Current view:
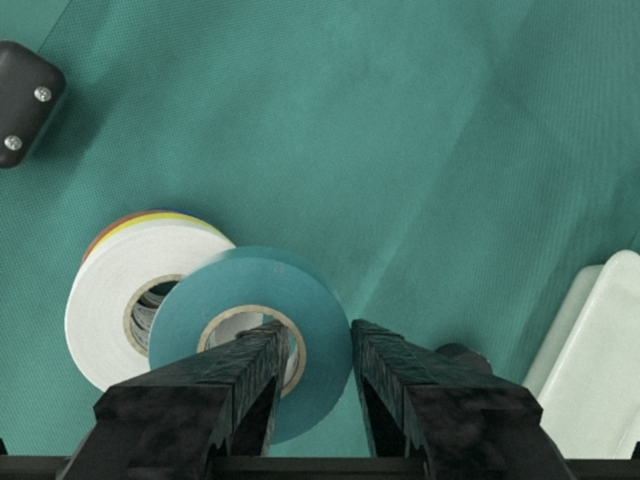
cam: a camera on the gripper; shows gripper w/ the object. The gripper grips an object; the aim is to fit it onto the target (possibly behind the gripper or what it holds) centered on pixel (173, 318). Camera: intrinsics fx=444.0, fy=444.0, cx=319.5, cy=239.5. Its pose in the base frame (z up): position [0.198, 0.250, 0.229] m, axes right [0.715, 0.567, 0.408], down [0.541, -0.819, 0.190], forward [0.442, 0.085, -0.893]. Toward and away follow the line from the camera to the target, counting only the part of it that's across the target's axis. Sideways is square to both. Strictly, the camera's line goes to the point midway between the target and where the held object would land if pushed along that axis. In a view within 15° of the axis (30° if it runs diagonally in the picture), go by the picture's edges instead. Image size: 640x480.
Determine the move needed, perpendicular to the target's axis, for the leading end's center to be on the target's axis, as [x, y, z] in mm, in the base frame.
[-23.5, -15.5, 0.0]
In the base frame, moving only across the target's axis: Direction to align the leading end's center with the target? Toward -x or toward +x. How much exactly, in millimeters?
-x, 23.5 mm
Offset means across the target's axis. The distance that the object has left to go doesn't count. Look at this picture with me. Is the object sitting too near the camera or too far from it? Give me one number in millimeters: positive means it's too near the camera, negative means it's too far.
-12.9 mm
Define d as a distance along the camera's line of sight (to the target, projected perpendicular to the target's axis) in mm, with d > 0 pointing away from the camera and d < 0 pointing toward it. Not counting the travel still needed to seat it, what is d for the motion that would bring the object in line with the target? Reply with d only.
-12.9
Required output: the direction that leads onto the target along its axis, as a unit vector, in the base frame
[0.00, 0.00, -1.00]
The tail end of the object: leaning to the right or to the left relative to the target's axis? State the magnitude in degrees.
left, 18.6°
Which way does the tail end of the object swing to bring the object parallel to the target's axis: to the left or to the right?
right
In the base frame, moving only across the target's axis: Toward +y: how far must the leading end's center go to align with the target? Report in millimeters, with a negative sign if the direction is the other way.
-15.5
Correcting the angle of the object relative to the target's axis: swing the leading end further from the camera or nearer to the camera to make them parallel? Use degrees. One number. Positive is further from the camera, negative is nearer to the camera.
-9.6
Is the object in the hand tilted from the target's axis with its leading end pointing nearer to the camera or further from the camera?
further
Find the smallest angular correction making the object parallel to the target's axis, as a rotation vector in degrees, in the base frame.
[-12, 17, 0]
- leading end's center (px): (256, 335)
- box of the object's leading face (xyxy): [163, 245, 346, 417]
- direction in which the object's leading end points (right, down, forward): [-0.06, -0.18, 0.98]
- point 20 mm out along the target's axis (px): (179, 337)
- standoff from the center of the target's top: 23.9 mm
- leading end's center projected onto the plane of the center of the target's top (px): (241, 314)
